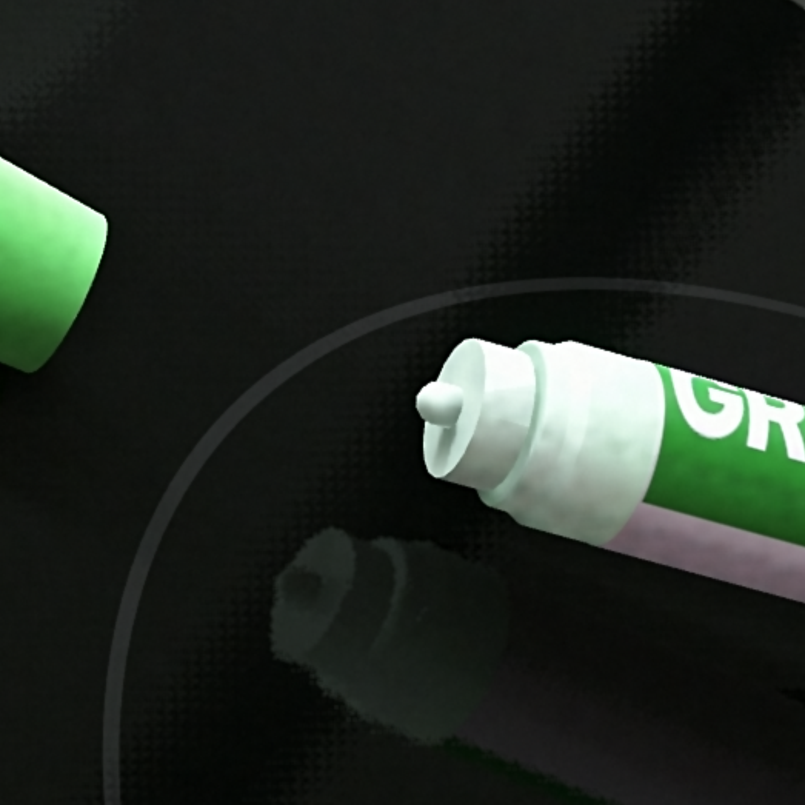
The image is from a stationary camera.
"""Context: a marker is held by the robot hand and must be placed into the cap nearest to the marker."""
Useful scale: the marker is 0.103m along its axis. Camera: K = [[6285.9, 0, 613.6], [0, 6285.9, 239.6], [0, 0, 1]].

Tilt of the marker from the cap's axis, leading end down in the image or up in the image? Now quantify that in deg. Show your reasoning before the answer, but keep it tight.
Leading end at (418, 397)
30 mm back along its center line: (705, 477)
If it were straight, that would be at (693, 530)
The difference has a component of 53.3 px up in the image
At about 10.62 px/mm, that's 53.3 / 10.62 = 5.0 mm
Its back end leans asin(5.0 / 30) = 10° that way, so its leading end points down in the image
=> Down, 10°

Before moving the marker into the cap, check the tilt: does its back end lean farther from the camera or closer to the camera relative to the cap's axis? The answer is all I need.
Farther
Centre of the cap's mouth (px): (65, 294)
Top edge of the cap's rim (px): (100, 222)
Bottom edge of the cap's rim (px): (30, 366)
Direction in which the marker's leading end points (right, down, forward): [-0.89, -0.26, -0.37]
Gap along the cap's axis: 34.6 mm
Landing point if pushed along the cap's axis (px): (89, 239)
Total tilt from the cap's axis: 11°
